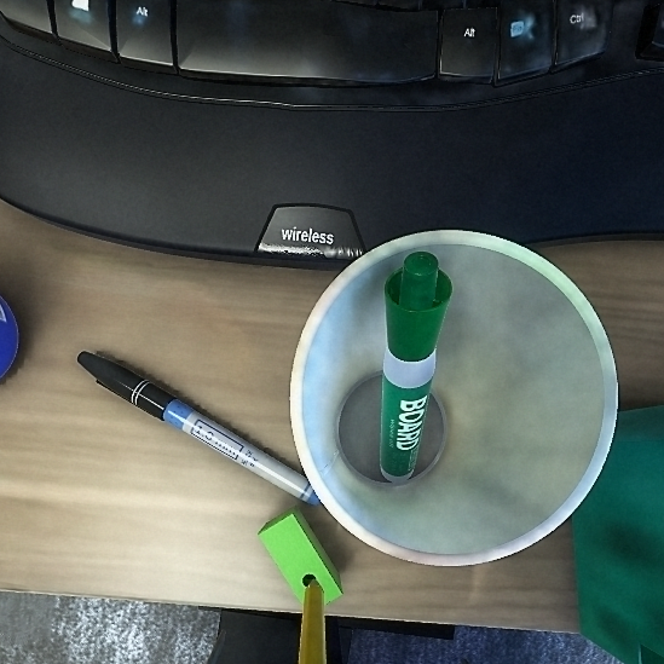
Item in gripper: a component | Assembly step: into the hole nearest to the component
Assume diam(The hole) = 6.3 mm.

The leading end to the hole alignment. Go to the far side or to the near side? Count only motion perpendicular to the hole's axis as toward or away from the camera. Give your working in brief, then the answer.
Leading end at x=314, y=577, hole at x=309, y=580
Gap along the axis ≈ 14.2 mm
Pushed straight in, it lands at x=314, y=568
Its miss has a component of 12.5 px to the near side
Scale that way ≈ 2.19 px/mm
Offset = 12.5 / 2.19 = 5.7 mm
=> far side
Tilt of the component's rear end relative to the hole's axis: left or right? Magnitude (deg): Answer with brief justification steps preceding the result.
Leading end at x=314, y=577
50 mm back along its center line: x=313, y=637
If it were straight, that would be at x=312, y=626
The difference has a component of 1.0 px right
At about 3.35 px/mm, that's 1.0 / 3.35 = 0.3 mm
Its rear end leans asin(0.3 / 50) = 0° that way
=> 0 deg
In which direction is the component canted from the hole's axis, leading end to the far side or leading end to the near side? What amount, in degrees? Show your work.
If it were straight, the component would be seen about 16° from end-on
It's seen about 20° from end-on
Its rear end leans 20 - 16 = 4° to the far side, so its leading end points to the near side
=> 4 deg to the near side
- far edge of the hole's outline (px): x=309, y=587
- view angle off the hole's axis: 17 deg
